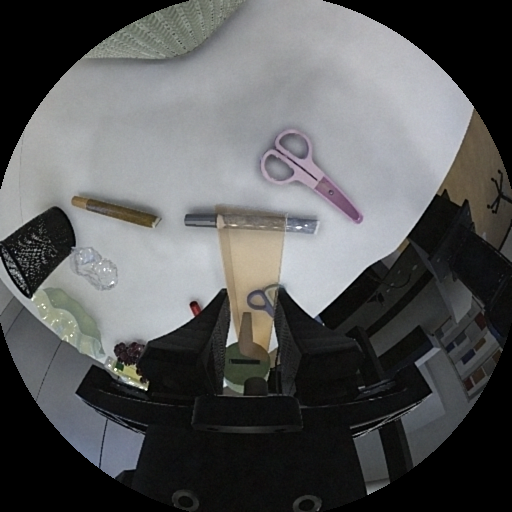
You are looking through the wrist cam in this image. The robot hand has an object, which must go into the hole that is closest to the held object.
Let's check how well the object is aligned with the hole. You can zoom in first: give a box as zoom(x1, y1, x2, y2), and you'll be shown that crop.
zoom(200, 280, 310, 390)
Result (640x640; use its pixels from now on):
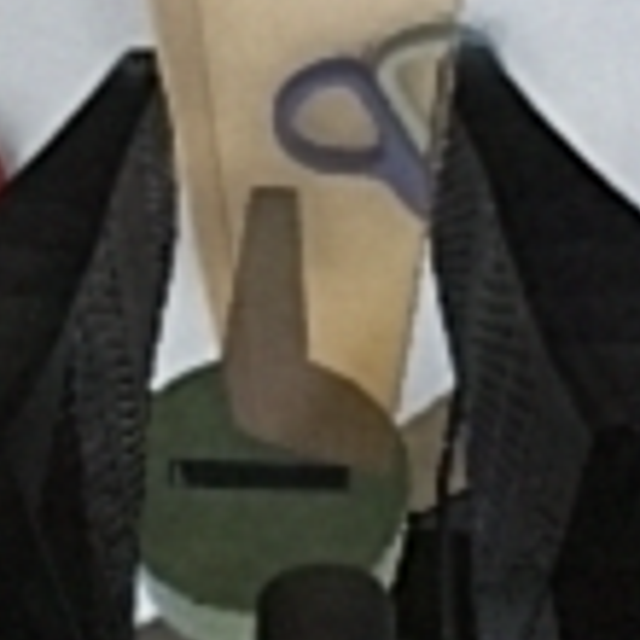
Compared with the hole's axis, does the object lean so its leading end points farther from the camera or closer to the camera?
Farther
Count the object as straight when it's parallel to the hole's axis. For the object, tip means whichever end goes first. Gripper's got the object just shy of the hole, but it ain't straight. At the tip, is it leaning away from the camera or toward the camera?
Away
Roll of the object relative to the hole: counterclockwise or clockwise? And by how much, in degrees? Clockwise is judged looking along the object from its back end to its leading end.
18° clockwise
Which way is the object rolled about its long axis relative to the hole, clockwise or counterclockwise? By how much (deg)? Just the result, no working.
18° clockwise
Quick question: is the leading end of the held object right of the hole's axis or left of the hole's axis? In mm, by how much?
10 mm right
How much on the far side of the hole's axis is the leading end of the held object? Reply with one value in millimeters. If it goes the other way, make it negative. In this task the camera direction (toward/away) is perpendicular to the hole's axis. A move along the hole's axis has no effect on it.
-4
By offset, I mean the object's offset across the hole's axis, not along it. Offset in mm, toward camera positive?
4 mm
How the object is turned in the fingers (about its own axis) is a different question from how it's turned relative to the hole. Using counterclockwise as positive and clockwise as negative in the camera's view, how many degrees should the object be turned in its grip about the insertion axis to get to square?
+19°
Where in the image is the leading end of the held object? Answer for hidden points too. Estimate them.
(310, 450)
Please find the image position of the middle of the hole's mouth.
(258, 476)
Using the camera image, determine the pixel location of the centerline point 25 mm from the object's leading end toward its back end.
(308, 403)
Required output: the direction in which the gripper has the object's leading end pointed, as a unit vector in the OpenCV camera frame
[0.00, 0.76, 0.64]
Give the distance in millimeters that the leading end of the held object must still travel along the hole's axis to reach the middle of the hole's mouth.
Can't tell exactly at this size: roughly 3 to 26 mm. A closer look would settle it.
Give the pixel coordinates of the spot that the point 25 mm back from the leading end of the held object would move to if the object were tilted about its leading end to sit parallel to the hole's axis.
(310, 386)
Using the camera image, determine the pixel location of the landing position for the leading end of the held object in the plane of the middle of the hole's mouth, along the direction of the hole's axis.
(310, 492)
